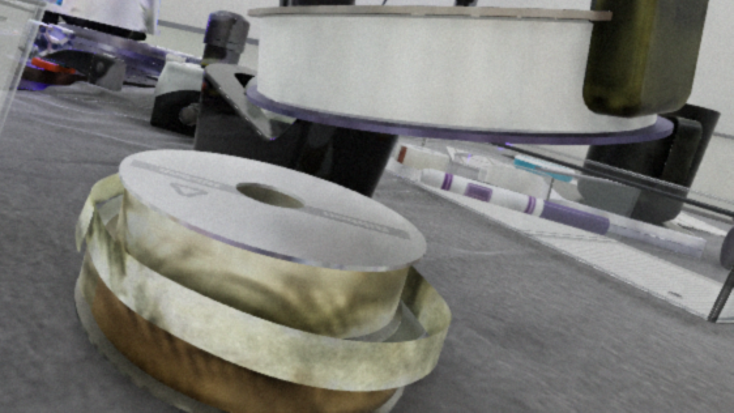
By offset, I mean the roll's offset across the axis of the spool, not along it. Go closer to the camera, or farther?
Farther.
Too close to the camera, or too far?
Too close.
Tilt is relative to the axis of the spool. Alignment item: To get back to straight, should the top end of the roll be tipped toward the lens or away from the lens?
The top end should be tipped 5° away from the lens.
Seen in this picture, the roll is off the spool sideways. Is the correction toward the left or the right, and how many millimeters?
Toward the left, 31.1 mm
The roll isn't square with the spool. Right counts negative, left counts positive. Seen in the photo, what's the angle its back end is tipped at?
10°
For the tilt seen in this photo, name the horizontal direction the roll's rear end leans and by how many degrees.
Left, 10°
